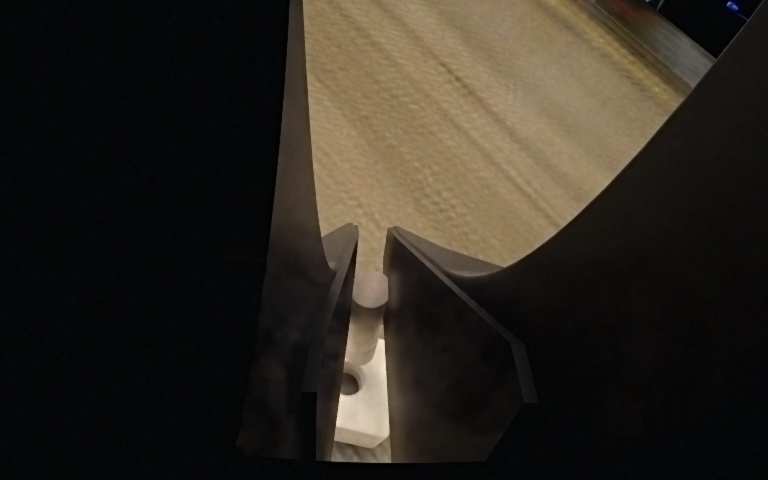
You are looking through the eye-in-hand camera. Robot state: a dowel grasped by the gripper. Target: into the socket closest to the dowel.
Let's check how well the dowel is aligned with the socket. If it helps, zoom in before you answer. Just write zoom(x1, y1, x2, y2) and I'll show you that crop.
zoom(280, 280, 410, 410)
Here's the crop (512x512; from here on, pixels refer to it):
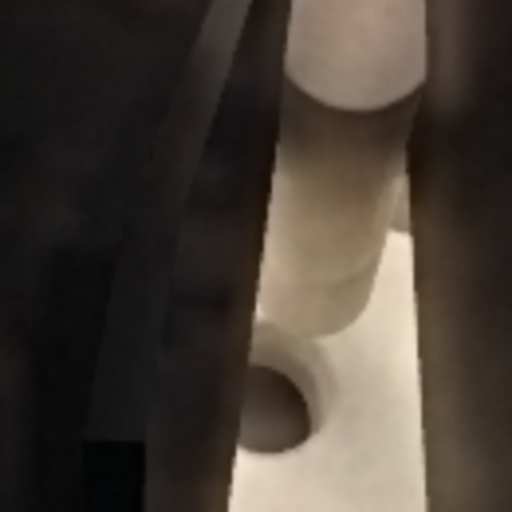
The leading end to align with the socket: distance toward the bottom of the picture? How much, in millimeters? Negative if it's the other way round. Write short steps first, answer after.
Leading end at (312, 278), socket at (269, 385)
Gap along the axis ≈ 10.9 mm
Pushed straight in, it lands at (294, 316)
Its miss has a component of 70.2 px toward the top of the picture
Scale that way ≈ 13.03 px/mm
Offset = 70.2 / 13.03 = 5.4 mm
Answer: 5.4
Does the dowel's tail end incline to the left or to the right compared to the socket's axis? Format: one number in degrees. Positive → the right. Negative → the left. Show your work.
Leading end at (312, 278)
30 mm back along its center line: (336, 143)
If it were straight, that would be at (373, 147)
The difference has a component of 36.4 px to the left
At about 16.39 px/mm, that's 36.4 / 16.39 = 2.2 mm
Its tail end leans asin(2.2 / 30) = 4° that way, so its leading end points to the right
Answer: -4
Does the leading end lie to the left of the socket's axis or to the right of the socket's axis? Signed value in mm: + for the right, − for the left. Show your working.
Leading end at (312, 278), socket at (269, 385)
Gap along the axis ≈ 10.9 mm
Pushed straight in, it lands at (294, 316)
Its miss has a component of 23.4 px to the right
Scale that way ≈ 12.98 px/mm
Offset = 23.4 / 12.98 = 1.8 mm
Answer: 1.8
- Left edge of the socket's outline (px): (201, 383)
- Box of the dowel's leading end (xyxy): [251, 219, 372, 339]
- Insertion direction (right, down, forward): [-0.16, 0.44, 0.88]
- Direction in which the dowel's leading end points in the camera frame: [-0.09, 0.45, 0.89]
